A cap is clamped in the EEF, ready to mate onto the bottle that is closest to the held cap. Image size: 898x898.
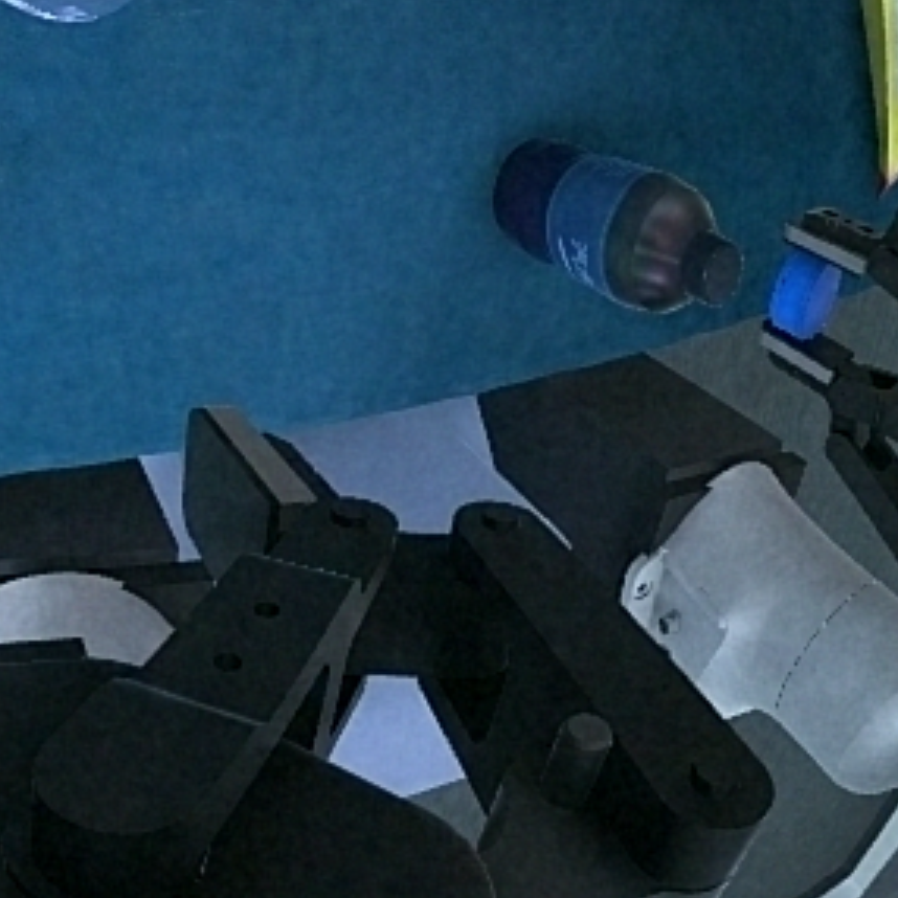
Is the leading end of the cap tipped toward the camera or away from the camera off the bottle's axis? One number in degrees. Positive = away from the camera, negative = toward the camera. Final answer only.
-11

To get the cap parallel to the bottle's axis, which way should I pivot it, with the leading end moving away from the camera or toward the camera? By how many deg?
11 degrees away

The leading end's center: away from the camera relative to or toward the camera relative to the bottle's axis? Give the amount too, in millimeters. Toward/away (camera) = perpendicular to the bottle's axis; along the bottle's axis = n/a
Can't tell exactly from this view: somewhere between 11.0 mm toward and 1.0 mm toward. I'd look again from closer, or from another side.

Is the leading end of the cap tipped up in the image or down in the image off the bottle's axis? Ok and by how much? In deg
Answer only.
3 degrees up
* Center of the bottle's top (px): (724, 275)
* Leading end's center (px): (793, 283)
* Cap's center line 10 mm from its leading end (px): (813, 294)
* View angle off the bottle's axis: 52 degrees
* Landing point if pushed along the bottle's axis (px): (725, 252)
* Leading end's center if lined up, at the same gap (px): (791, 307)
